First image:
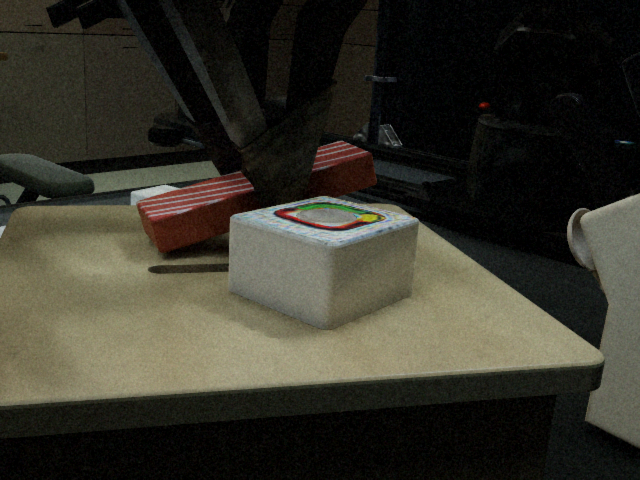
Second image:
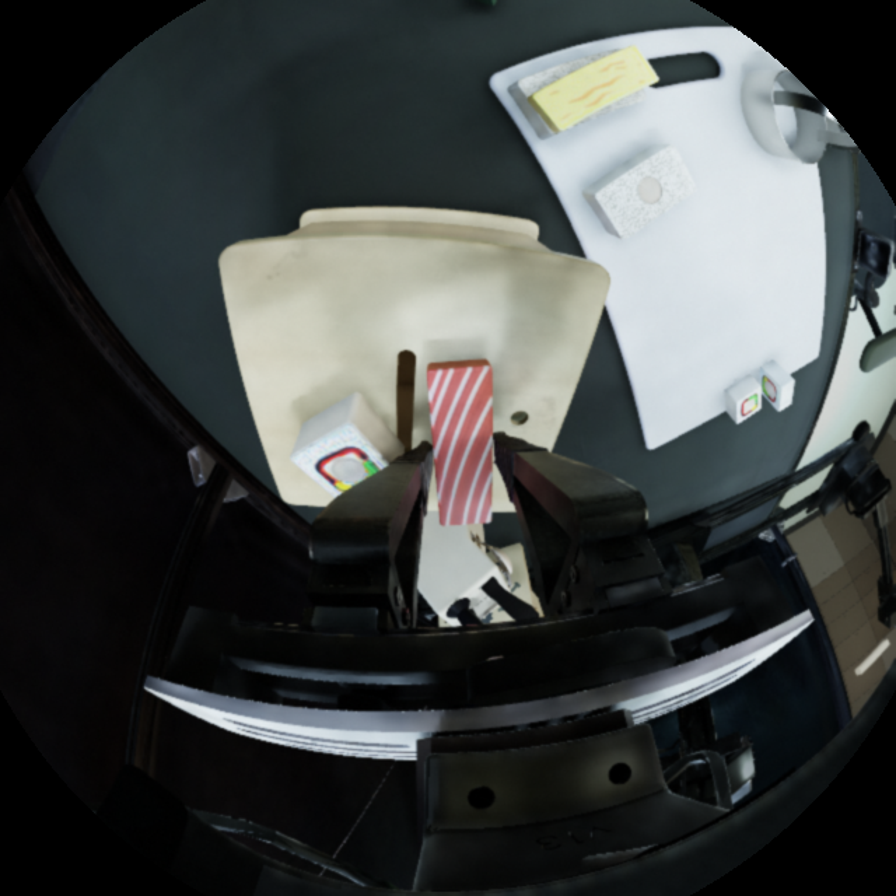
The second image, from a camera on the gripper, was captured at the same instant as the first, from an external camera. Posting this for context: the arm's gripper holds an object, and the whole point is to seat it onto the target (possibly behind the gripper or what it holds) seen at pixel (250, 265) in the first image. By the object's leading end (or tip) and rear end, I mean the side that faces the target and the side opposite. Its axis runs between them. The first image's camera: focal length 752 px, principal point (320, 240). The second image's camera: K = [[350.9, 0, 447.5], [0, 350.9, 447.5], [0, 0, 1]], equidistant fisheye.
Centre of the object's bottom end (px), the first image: (261, 208)
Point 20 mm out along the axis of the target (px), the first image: (252, 201)
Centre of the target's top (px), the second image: (406, 410)
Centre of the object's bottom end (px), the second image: (461, 443)
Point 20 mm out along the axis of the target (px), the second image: (404, 441)
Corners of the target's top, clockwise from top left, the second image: (214, 247), (618, 269), (526, 513), (283, 504)
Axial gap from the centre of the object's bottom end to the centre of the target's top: 11.3 mm
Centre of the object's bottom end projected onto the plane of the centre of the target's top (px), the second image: (459, 426)
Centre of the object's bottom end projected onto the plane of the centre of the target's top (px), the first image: (260, 241)
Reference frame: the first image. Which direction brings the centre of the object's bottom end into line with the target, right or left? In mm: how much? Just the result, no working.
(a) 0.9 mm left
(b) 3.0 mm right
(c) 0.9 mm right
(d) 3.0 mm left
d
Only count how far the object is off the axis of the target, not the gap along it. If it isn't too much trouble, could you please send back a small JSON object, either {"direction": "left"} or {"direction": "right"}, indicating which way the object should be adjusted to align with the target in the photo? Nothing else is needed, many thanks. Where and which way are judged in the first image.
{"direction": "left"}
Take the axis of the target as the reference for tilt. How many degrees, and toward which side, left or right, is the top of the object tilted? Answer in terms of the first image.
14 degrees, left
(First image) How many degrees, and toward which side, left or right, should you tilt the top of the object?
14 degrees, right
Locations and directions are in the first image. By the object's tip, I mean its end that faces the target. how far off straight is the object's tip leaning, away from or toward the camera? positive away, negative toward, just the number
+5°
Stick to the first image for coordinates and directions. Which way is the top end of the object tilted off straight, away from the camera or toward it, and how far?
Toward the camera, 5 degrees
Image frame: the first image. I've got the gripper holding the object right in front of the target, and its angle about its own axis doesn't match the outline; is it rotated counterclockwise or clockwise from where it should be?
It's rotated 9° counterclockwise from where it should be.
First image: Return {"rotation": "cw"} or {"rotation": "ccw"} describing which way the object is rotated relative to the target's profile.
{"rotation": "ccw"}
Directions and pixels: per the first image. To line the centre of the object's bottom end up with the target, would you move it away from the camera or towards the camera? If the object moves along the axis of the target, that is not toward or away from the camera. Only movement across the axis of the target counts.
Towards
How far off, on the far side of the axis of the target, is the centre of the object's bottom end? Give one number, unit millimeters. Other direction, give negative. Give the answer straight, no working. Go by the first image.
25.7
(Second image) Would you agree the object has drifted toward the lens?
No
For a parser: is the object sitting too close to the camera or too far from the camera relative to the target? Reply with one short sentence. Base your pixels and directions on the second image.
It is too far from the camera.
